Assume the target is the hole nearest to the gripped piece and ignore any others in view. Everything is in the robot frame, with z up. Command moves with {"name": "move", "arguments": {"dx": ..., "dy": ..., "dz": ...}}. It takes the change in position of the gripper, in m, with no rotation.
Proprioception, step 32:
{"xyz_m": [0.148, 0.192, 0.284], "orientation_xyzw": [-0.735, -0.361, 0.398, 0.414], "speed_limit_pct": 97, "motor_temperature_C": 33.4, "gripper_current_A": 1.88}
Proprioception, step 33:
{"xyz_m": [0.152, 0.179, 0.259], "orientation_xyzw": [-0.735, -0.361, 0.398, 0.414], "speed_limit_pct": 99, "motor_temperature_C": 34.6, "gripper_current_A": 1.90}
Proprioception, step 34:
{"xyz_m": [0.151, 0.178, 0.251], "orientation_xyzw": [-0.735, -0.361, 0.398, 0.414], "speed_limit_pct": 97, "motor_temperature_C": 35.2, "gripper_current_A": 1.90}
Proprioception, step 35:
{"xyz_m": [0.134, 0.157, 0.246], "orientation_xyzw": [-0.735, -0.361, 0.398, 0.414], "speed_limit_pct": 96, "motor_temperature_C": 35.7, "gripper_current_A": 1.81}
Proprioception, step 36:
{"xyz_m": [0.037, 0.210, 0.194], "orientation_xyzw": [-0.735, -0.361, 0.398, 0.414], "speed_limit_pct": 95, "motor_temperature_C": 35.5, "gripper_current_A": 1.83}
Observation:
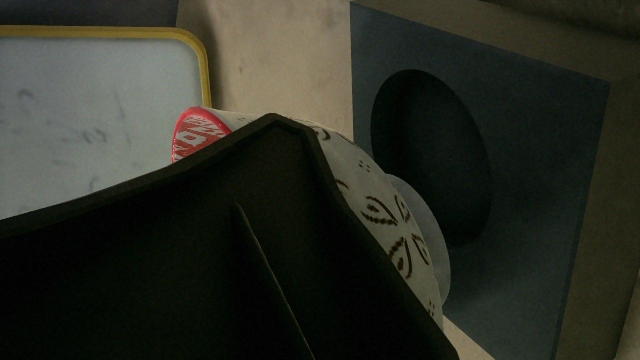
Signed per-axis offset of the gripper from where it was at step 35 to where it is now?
[-0.097, 0.053, -0.052]
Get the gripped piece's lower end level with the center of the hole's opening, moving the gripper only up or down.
{"name": "move", "arguments": {"dx": 0.000, "dy": 0.000, "dz": -0.011}}
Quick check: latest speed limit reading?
95%
